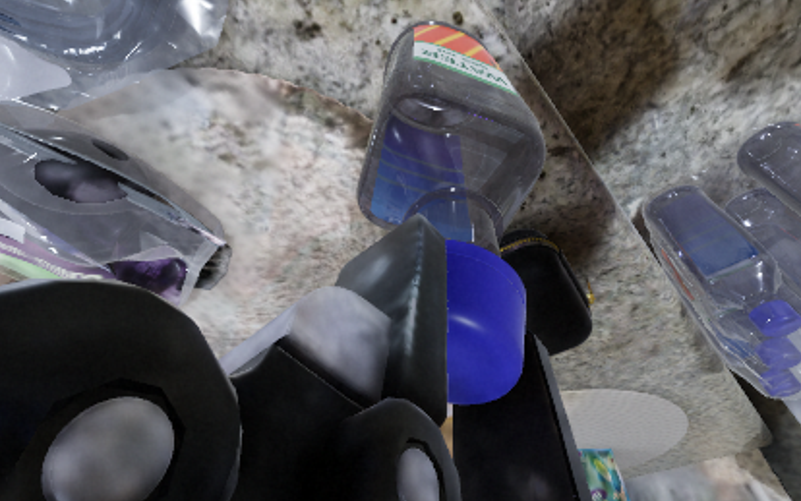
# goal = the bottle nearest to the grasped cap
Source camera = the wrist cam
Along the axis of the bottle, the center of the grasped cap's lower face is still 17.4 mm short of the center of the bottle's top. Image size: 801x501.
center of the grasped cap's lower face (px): (454, 291)
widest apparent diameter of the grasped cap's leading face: 142 px
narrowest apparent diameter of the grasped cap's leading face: 93 px
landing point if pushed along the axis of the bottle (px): (449, 238)
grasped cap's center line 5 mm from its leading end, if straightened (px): (455, 310)
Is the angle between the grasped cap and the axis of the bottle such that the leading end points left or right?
right
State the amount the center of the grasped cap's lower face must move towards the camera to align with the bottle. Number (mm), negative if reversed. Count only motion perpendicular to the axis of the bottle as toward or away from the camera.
-10.8
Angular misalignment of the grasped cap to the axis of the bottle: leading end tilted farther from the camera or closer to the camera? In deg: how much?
farther, 2°
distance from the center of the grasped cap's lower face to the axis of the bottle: 10.8 mm
